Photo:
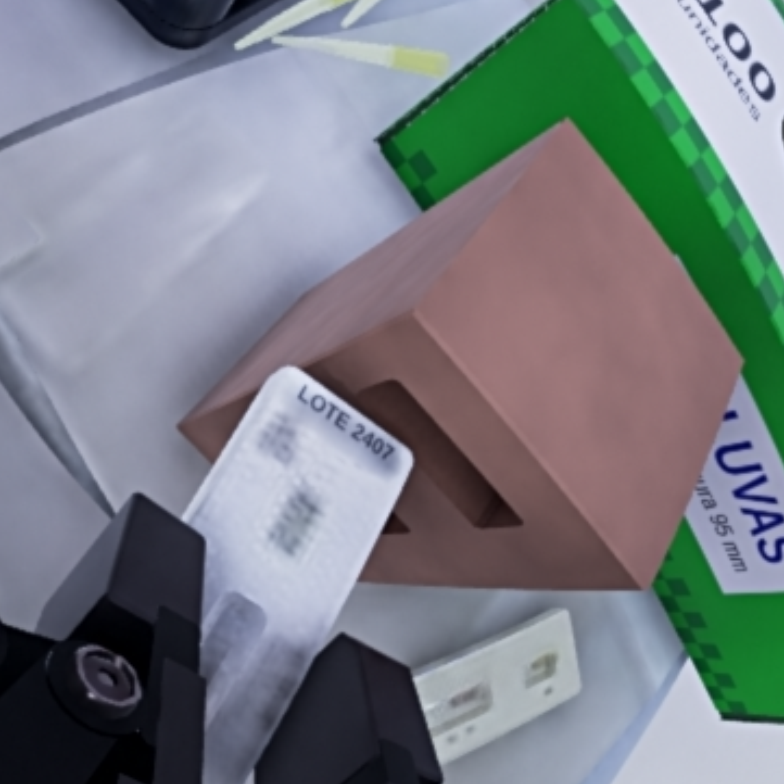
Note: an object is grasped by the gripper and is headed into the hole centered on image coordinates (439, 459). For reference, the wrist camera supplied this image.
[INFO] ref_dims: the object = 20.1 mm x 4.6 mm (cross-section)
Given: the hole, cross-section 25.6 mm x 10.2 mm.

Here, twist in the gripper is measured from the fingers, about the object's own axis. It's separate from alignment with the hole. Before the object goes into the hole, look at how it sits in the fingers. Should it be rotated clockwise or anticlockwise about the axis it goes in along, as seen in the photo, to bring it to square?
It should be rotated clockwise.

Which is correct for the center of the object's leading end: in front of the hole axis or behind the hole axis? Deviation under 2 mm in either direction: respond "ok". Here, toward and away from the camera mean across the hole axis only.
ok

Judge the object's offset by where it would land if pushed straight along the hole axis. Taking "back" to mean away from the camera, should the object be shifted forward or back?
back

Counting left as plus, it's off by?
12.5 mm

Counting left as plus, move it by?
-12.5 mm

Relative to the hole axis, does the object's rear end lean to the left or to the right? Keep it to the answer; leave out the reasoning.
Right

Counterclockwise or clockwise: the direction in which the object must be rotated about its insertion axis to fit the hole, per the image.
clockwise

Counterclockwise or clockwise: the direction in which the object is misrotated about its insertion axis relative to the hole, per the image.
counterclockwise
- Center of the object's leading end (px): [346, 412]
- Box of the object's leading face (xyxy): [273, 358, 419, 461]
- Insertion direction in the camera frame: [0.63, -0.64, 0.44]
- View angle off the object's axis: 64°
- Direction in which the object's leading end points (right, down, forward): [0.48, -0.74, 0.46]
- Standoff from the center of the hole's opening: 3.5 mm
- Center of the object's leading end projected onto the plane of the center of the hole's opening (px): [362, 392]
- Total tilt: 10°
